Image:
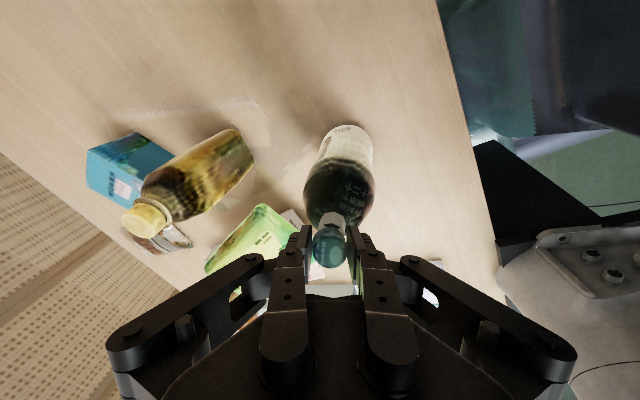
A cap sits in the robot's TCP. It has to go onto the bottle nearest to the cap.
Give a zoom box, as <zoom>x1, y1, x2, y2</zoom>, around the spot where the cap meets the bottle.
<zoom>270, 200, 370, 300</zoom>
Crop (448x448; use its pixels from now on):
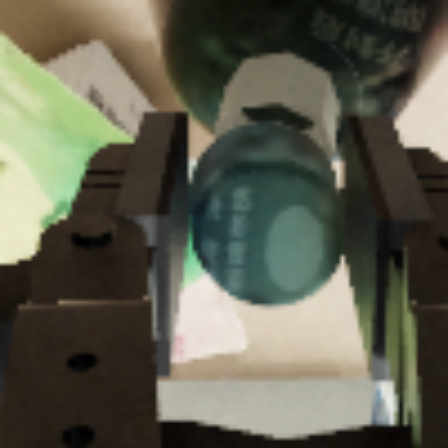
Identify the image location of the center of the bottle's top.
(273, 142)
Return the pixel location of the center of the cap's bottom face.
(264, 192)
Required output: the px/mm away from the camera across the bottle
4.5
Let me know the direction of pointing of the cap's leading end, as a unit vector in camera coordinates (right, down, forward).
[0.00, -0.24, 0.97]
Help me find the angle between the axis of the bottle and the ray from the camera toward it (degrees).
43°
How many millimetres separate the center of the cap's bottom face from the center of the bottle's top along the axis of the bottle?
10.0 mm
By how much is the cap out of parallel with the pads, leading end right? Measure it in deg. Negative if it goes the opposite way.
-1
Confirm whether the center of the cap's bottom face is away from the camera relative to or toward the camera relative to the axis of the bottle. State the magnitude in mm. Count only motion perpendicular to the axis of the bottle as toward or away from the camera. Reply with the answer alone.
away, 1.7 mm
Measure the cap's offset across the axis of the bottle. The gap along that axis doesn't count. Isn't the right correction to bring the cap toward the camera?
Yes
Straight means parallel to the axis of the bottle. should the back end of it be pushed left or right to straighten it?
left
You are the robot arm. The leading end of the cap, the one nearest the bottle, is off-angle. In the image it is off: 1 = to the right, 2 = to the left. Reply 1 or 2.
2
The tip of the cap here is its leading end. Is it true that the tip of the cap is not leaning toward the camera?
Yes
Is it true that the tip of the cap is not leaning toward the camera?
Yes
